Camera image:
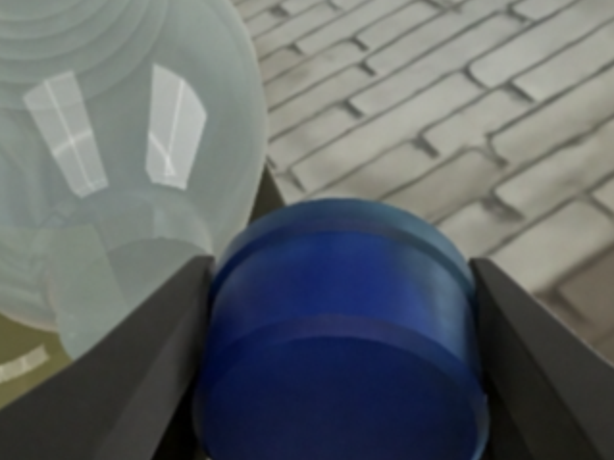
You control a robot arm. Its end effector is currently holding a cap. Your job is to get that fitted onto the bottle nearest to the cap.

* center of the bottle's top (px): [145, 310]
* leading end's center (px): [342, 305]
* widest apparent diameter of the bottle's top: 176 px
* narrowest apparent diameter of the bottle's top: 129 px
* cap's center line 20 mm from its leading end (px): [338, 436]
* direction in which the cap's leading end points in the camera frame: [0.06, -0.46, 0.88]
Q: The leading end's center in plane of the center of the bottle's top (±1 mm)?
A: no
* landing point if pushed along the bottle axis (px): [279, 211]
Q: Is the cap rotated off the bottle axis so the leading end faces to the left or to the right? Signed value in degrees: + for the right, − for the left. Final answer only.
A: +25
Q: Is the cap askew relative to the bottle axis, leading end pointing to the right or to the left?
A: right
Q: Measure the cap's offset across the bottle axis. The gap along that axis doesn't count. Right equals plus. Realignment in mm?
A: -25.0 mm
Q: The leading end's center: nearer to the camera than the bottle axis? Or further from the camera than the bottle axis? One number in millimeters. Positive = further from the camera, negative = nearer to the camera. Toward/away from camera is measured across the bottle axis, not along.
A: -4.9
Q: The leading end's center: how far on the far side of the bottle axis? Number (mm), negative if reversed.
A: -4.9
